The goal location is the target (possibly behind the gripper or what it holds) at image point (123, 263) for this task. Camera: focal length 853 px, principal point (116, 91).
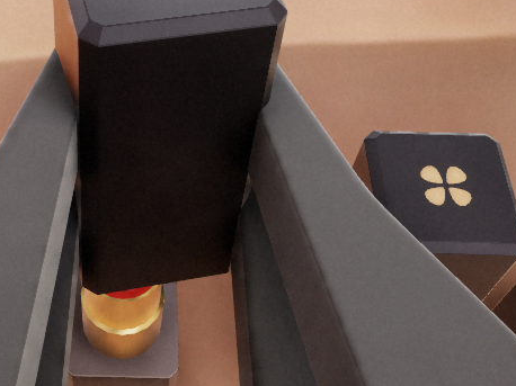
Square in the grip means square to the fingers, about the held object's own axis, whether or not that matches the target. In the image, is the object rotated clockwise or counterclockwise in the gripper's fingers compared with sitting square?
counterclockwise
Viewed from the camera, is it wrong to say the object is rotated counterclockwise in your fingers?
No
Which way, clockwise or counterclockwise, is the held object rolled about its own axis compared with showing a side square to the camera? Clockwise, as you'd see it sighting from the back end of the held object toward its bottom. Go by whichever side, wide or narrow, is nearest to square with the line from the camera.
counterclockwise
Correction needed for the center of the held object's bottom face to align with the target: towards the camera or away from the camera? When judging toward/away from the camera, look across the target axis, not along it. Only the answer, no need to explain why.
away
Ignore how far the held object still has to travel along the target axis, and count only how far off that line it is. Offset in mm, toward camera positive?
4.8 mm
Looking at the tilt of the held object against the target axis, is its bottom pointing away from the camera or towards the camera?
towards
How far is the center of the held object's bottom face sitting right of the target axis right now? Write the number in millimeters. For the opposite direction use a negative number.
+2.9
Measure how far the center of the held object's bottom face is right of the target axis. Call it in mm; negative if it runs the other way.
+2.9
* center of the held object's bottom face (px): (145, 219)
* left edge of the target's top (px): (83, 261)
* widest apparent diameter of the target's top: 81 px
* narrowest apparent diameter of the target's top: 73 px
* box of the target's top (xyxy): [83, 227, 164, 302]
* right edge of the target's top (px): (164, 266)
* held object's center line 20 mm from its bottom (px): (152, 120)
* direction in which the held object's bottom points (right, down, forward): [-0.02, 0.71, 0.71]
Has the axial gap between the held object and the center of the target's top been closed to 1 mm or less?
no
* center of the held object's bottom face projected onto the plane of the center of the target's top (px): (140, 292)
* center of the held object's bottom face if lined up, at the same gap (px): (125, 188)
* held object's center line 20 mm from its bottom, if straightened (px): (150, 138)
